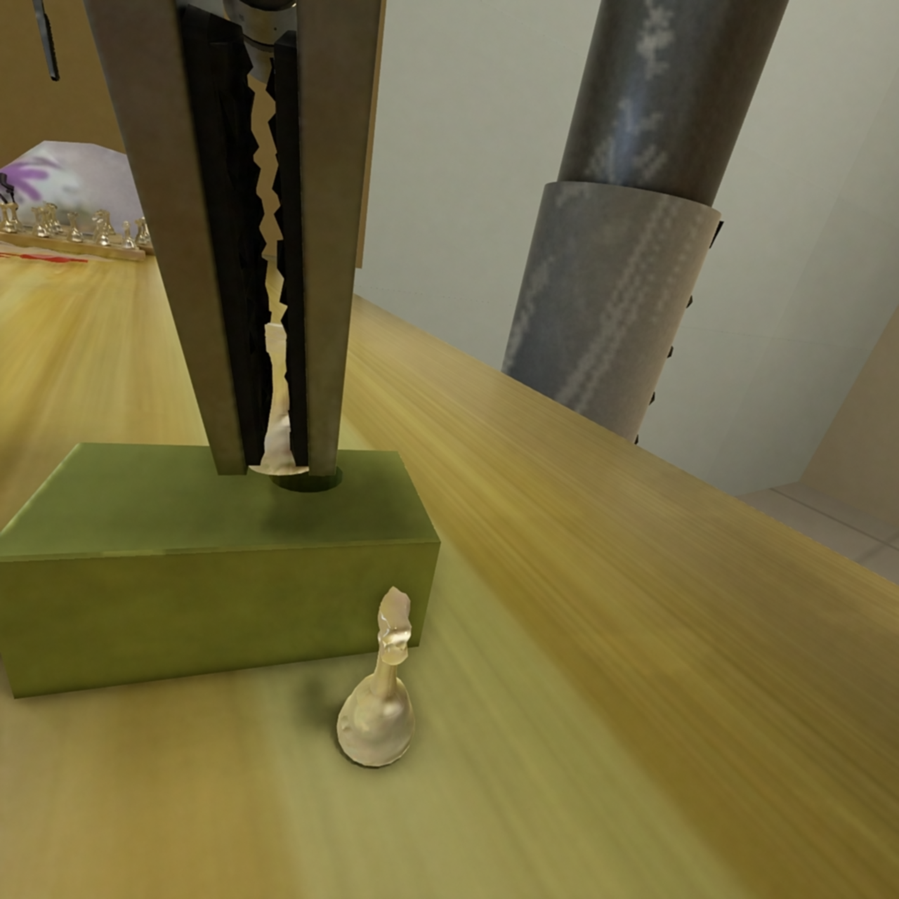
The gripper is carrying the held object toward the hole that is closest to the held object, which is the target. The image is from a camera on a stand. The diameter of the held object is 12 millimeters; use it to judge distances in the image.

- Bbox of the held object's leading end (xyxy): [247, 450, 319, 475]
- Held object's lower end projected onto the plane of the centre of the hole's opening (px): (283, 485)
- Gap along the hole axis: 5.0 mm
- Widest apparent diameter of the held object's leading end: 72 px
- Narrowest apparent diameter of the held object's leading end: 25 px
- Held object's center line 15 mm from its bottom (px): (282, 379)
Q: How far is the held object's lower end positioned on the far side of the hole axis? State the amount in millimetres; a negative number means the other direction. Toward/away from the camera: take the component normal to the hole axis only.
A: -4.8
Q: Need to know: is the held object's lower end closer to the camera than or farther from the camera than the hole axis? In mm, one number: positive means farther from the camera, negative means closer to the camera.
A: -4.8
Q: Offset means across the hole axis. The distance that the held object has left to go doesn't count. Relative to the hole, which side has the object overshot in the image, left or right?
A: Left
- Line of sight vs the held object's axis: 68°
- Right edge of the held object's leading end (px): (319, 461)
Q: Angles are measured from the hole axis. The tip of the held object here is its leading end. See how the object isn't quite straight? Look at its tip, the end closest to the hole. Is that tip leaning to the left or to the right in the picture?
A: Right
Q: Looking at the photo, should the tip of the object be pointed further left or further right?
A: It should be pointed further left.
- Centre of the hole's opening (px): (307, 474)
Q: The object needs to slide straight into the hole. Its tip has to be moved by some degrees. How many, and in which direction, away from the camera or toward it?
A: 6 degrees, away from the camera.
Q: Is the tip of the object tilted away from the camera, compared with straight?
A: No
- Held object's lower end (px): (284, 462)
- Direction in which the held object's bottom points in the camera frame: [-0.09, 0.94, 0.33]
